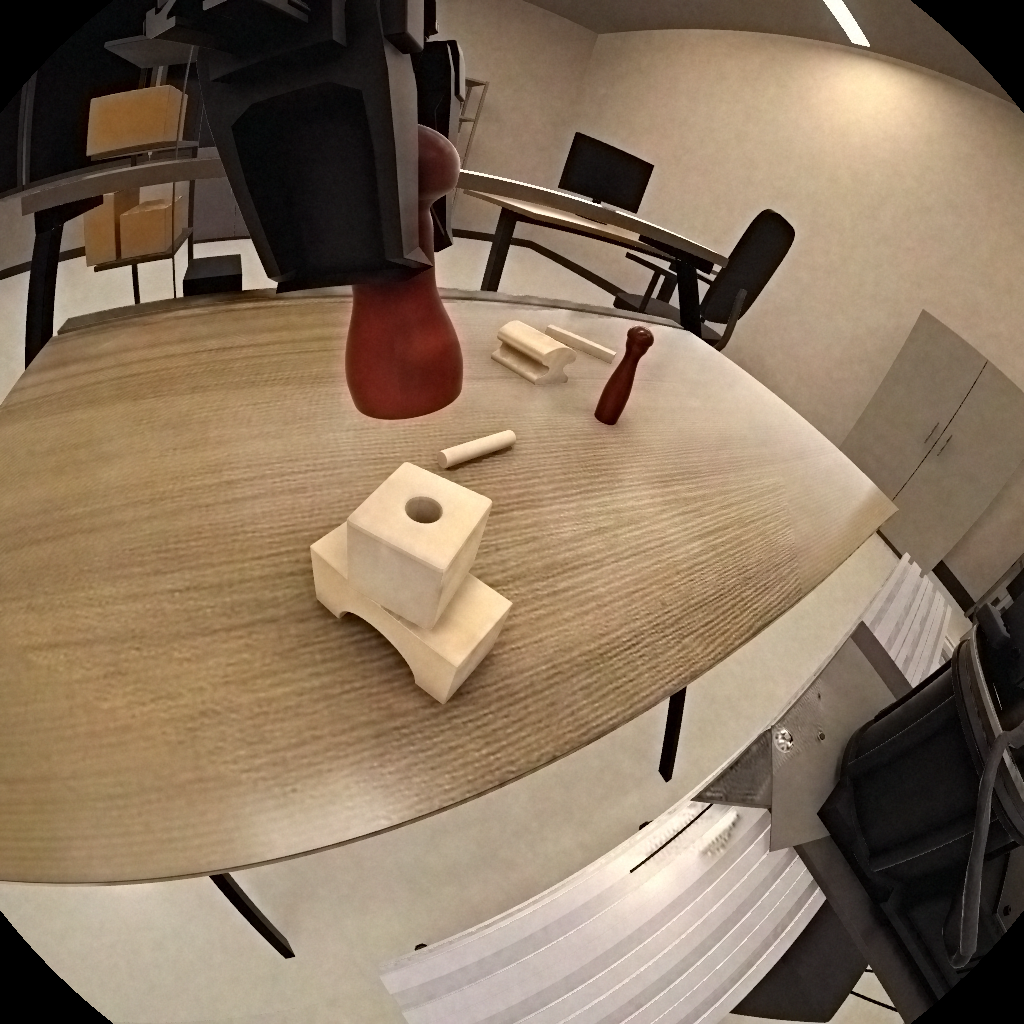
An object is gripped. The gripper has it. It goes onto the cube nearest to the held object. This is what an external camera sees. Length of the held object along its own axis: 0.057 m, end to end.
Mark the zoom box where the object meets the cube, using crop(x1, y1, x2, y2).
crop(110, 170, 600, 660)
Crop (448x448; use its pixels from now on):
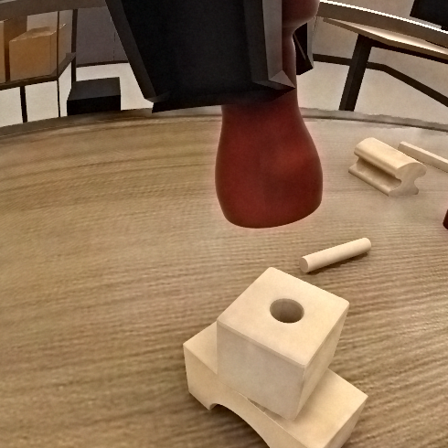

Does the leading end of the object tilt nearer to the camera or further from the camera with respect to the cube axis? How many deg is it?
nearer, 3°

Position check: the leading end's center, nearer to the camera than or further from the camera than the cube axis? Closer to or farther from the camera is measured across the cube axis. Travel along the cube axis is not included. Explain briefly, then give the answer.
Leading end at (272, 205), cube at (286, 309)
Gap along the axis ≈ 31.5 mm
Pushed straight on, it lands at (260, 301)
Its miss has a component of 4.0 px further from the camera
Scale that way ≈ 2.42 px/mm
Offset = 4.0 / 2.42 = 1.7 mm
Final answer: further

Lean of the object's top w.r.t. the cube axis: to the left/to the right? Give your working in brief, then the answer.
Leading end at (272, 205)
20 mm back along its center line: (261, 124)
If it were straight, that would be at (285, 126)
The difference has a component of 24.2 px to the left
At about 4.59 px/mm, that's 24.2 / 4.59 = 5.3 mm
Its top leans asin(5.3 / 20) = 15° that way, so its leading end points to the right
Final answer: left
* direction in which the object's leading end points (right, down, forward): [0.01, 0.75, 0.66]
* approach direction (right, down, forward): [-0.26, 0.71, 0.66]
